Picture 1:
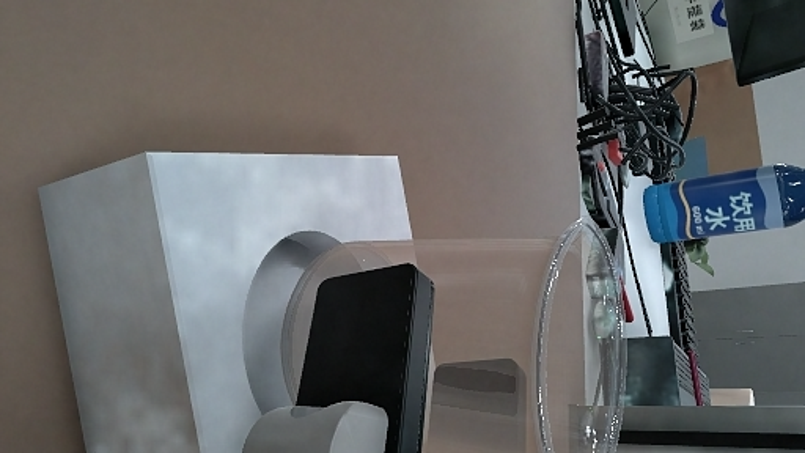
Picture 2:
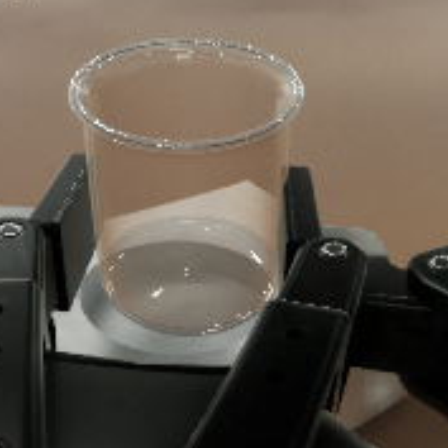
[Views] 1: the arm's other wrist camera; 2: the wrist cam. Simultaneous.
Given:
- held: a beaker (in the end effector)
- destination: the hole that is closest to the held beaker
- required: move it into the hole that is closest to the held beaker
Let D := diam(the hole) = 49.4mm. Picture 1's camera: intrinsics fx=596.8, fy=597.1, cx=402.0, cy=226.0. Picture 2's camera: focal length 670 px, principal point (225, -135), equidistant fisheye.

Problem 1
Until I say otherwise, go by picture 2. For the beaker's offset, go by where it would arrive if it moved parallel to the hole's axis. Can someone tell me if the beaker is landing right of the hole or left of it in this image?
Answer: It's landing right of it.
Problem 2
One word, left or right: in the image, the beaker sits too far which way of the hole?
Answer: right
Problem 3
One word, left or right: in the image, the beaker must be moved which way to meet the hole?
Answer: left
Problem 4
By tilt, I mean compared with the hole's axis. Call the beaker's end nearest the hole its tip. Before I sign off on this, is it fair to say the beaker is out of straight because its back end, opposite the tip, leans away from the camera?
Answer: No
